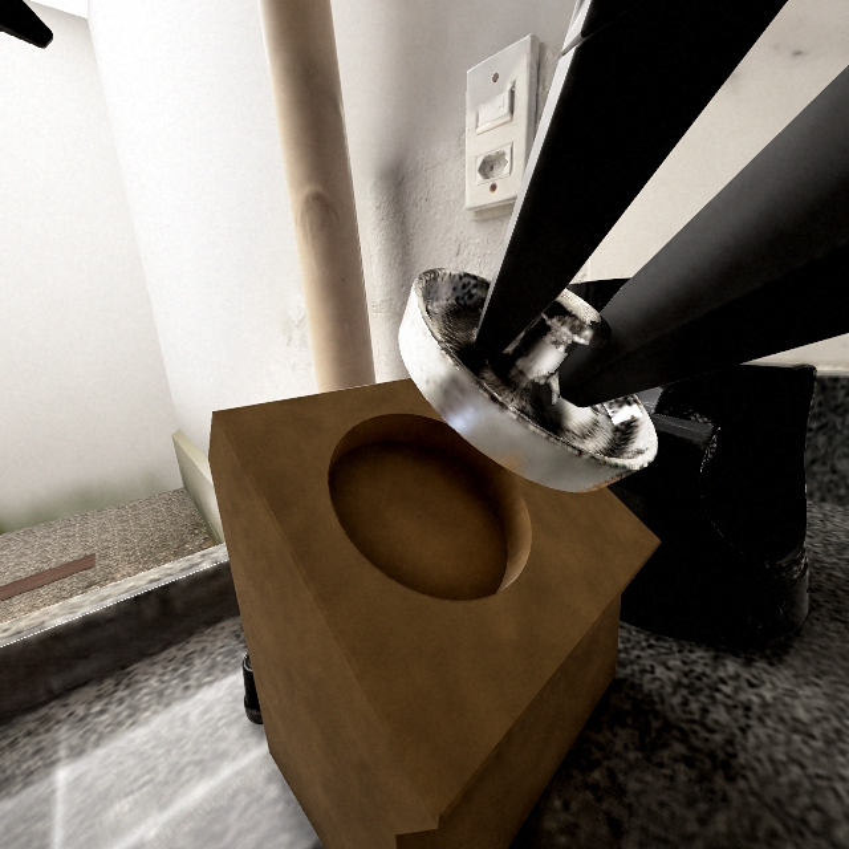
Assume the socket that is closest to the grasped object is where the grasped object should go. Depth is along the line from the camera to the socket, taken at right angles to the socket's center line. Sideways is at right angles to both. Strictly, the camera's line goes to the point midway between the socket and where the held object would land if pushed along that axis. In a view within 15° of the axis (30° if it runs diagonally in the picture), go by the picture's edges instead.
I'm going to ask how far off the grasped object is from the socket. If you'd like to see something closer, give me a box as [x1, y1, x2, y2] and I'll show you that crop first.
[190, 290, 700, 800]
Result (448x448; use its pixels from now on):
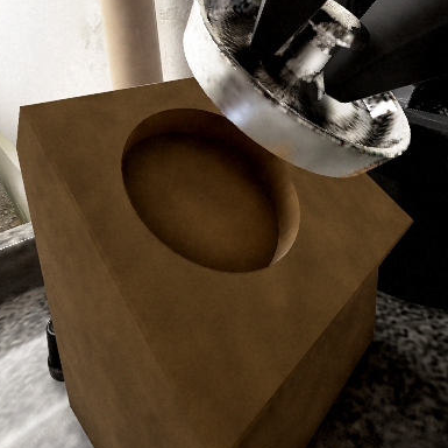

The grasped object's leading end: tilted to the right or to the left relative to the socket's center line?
Left

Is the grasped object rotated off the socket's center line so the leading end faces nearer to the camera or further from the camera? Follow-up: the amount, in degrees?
Nearer, 2.9 degrees

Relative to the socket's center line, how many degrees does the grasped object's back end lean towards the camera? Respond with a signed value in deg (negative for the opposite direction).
-2.9

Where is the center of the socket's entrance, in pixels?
(216, 176)

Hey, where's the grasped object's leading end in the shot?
(281, 86)

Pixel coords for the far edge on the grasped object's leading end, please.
(302, 55)

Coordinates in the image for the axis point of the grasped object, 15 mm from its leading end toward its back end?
(335, 21)

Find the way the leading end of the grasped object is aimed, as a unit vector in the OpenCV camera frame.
[-0.47, 0.66, 0.58]

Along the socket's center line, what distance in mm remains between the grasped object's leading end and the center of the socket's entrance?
30.0 mm

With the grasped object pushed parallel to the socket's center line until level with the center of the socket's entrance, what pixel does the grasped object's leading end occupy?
(217, 177)
